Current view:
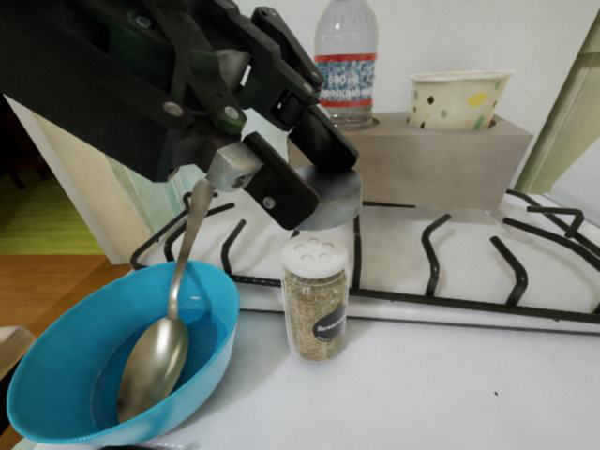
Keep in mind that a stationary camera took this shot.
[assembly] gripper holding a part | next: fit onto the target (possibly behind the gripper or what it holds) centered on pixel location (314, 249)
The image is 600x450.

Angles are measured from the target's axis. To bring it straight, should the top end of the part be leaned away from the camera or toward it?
Lean it 3 degrees away from the camera.
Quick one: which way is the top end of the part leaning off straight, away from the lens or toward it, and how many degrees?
Toward the lens, 3°
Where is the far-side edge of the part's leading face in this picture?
x=316, y=186
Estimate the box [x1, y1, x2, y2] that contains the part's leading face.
[274, 185, 361, 231]
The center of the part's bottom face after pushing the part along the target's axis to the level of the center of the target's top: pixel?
x=317, y=250
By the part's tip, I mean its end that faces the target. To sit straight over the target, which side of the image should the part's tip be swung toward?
Left
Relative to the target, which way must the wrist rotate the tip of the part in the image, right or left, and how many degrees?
Left, 5 degrees
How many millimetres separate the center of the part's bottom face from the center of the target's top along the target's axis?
29.3 mm
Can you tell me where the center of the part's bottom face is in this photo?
x=317, y=205
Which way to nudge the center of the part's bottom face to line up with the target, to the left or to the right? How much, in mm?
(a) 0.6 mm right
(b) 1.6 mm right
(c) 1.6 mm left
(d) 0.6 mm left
c
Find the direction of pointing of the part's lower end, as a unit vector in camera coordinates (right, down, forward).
[0.13, 0.81, 0.57]
